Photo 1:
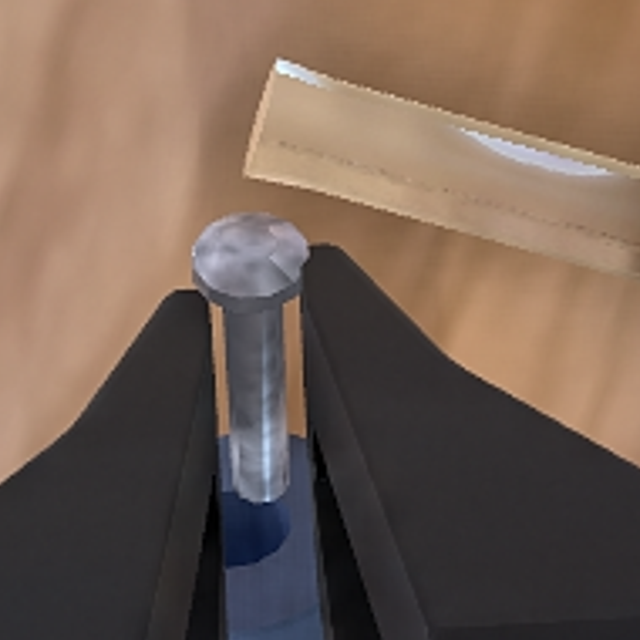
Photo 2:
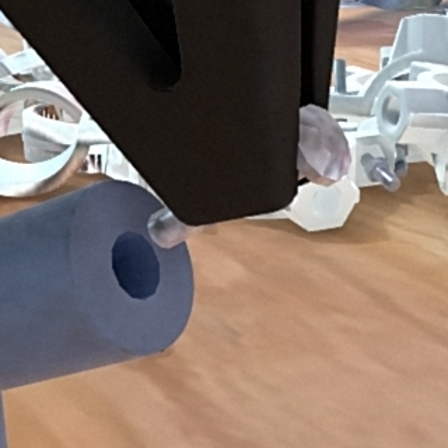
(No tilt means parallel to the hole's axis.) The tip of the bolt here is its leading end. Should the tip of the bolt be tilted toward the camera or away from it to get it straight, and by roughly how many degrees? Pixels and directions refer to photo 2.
Toward the camera, 9°

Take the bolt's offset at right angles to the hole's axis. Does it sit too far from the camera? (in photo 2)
No.

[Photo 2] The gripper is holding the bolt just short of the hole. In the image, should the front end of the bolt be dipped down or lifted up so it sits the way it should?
up

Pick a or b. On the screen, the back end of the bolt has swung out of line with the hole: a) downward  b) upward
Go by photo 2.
b

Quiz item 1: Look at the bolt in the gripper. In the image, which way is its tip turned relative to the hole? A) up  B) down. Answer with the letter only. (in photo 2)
B

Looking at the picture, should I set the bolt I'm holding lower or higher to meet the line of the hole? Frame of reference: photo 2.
lower

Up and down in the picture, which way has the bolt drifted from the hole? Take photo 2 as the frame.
Up
